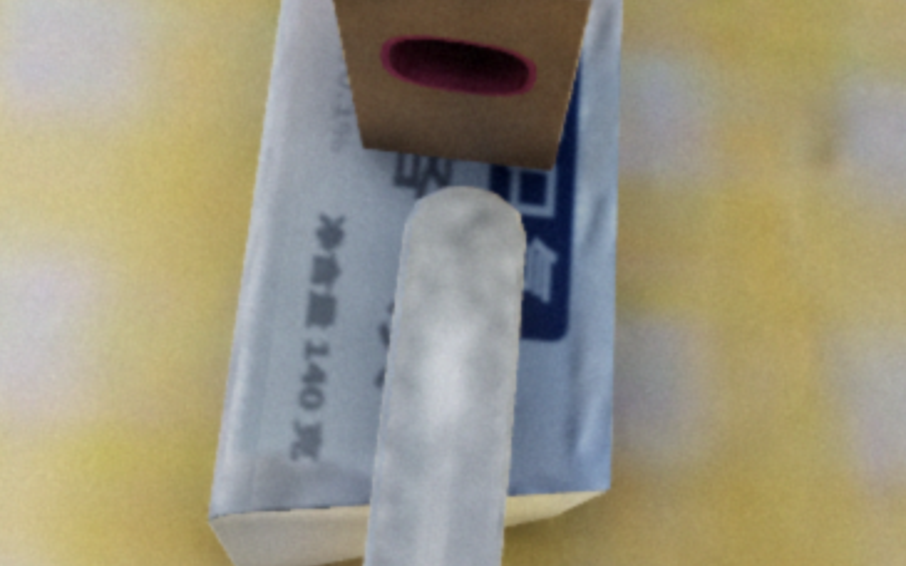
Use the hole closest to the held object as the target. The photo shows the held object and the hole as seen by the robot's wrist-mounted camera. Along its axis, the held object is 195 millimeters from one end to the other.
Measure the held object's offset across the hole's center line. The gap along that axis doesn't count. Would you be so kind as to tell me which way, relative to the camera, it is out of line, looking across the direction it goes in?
Away from the camera
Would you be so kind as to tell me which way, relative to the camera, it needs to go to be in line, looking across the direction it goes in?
Toward the camera
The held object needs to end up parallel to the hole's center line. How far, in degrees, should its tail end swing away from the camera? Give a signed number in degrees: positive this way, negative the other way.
3.0
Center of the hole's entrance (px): (459, 67)
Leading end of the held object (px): (471, 190)
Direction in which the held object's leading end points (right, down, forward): [0.10, -0.96, 0.28]
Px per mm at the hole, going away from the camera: 5.0
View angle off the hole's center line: 57.4°
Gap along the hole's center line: 11.9 mm
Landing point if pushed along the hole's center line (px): (482, 99)
